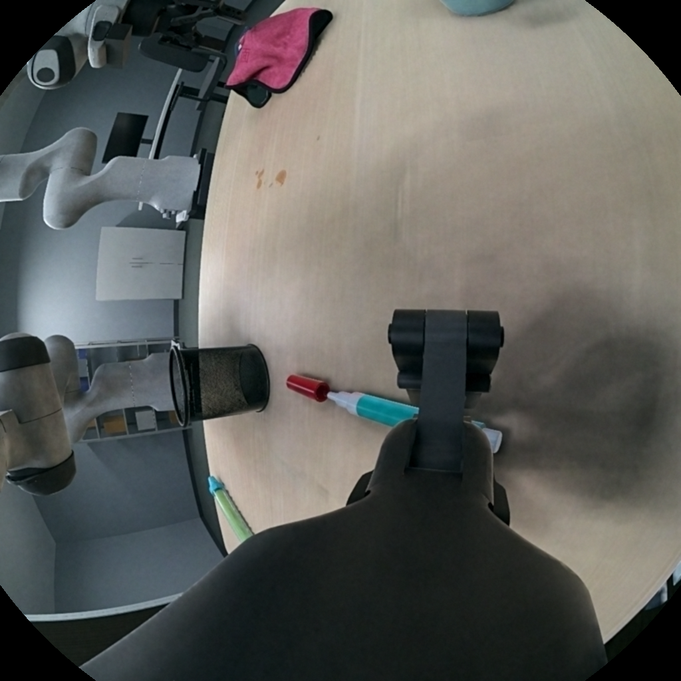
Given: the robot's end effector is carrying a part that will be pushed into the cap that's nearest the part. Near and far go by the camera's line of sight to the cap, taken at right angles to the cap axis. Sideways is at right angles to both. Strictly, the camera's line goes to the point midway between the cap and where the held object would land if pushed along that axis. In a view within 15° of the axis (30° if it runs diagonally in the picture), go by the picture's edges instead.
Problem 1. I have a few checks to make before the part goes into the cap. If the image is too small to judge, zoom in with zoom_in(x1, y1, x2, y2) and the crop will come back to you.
zoom_in(280, 340, 380, 440)
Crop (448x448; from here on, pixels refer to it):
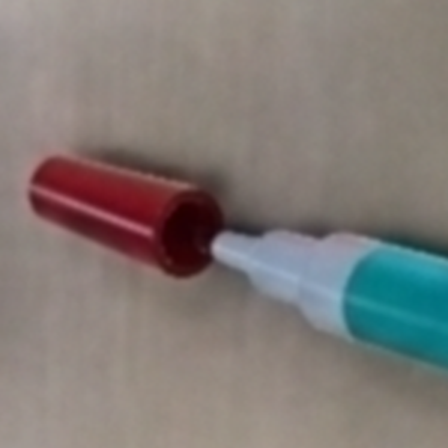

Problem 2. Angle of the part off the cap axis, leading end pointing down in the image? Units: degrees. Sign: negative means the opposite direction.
0

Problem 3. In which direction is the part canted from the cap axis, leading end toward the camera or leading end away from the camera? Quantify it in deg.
away, 1°

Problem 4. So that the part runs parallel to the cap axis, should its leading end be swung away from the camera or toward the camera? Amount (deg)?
toward, 1°

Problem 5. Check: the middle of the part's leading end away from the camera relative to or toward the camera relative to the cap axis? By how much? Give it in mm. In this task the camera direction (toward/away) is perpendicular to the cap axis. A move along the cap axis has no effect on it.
away, 1.9 mm

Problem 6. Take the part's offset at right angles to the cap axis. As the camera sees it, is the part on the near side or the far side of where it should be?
the far side

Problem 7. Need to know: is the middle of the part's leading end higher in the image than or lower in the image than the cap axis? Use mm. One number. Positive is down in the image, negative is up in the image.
0.2

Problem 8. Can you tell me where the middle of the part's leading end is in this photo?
(198, 238)

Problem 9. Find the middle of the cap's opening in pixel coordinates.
(190, 234)

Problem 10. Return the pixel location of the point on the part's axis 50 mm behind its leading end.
(408, 303)

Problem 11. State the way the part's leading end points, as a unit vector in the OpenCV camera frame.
[-0.67, -0.07, 0.74]

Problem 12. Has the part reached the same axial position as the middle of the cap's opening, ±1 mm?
yes

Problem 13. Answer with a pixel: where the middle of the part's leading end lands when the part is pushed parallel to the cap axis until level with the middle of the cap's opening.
(197, 237)

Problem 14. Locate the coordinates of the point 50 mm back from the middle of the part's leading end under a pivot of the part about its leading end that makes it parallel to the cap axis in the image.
(409, 306)

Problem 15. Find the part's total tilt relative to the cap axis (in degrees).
1°
